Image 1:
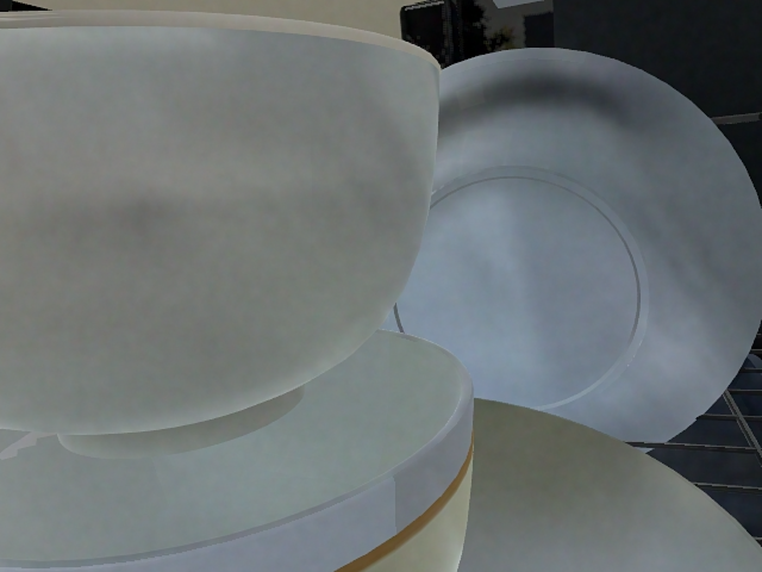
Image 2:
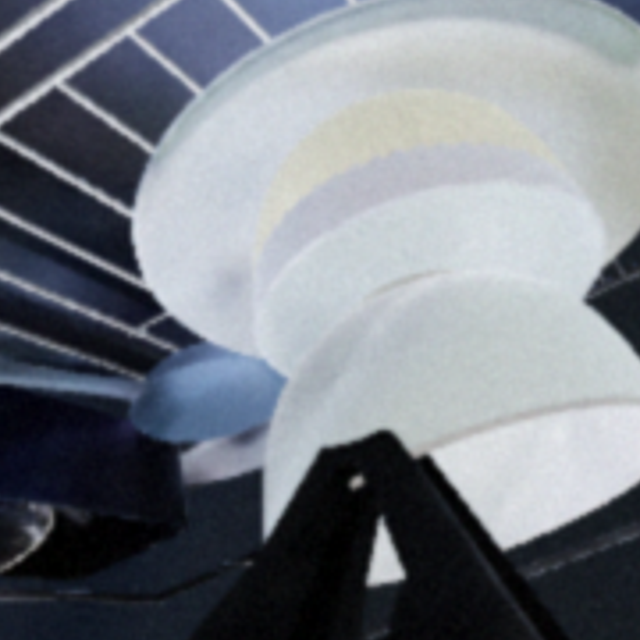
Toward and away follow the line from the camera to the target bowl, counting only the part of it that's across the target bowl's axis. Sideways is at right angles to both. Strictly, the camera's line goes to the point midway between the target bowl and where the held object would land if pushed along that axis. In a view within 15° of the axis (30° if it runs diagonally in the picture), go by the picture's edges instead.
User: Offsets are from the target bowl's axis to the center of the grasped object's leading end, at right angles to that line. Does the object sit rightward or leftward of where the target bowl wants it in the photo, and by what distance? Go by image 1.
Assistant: Leftward, 5.5 mm
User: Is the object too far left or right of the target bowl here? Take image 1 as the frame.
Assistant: left
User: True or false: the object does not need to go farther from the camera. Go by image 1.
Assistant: False
